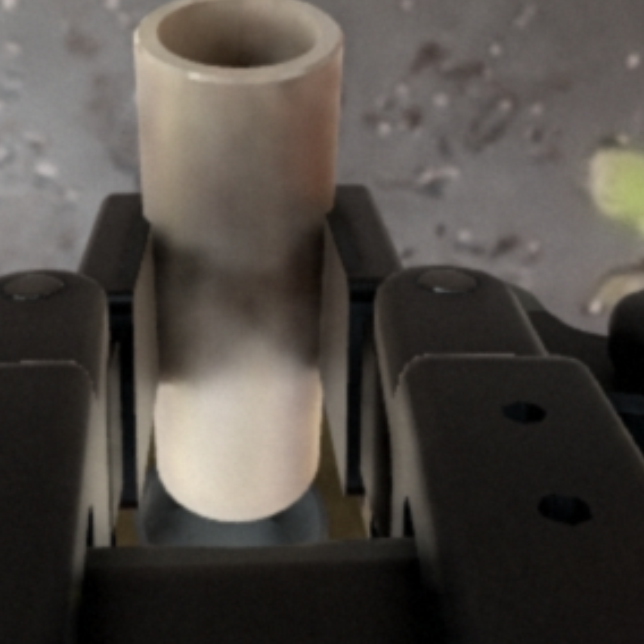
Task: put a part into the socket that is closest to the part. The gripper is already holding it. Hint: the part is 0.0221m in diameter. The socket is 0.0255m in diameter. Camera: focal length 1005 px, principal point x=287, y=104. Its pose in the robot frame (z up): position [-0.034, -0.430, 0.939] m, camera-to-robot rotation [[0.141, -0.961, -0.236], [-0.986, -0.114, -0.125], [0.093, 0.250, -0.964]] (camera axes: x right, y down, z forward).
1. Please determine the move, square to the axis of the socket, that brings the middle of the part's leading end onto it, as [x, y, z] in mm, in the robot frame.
[0.0, -0.9, -0.1]

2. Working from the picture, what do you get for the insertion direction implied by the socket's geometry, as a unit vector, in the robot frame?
[-0.96, 0.00, -0.27]

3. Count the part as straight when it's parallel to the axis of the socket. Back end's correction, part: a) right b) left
a

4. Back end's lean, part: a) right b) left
b

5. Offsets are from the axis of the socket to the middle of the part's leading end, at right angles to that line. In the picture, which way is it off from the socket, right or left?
left

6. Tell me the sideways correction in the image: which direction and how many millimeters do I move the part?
Right, 0.9 mm

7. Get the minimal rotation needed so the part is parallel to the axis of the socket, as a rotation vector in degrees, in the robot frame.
[2, -1, -7]

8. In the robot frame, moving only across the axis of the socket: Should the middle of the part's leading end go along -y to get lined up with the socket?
Yes

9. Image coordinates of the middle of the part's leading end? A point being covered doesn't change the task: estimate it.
x=237, y=455

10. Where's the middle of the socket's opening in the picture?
x=232, y=514

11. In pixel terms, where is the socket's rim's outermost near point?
x=216, y=594

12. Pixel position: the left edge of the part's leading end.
x=158, y=446

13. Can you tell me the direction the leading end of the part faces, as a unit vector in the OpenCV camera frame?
[-0.03, 0.87, 0.49]

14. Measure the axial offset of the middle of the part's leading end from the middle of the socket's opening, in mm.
12.3 mm

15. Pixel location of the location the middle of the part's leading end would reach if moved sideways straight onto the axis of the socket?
x=244, y=455
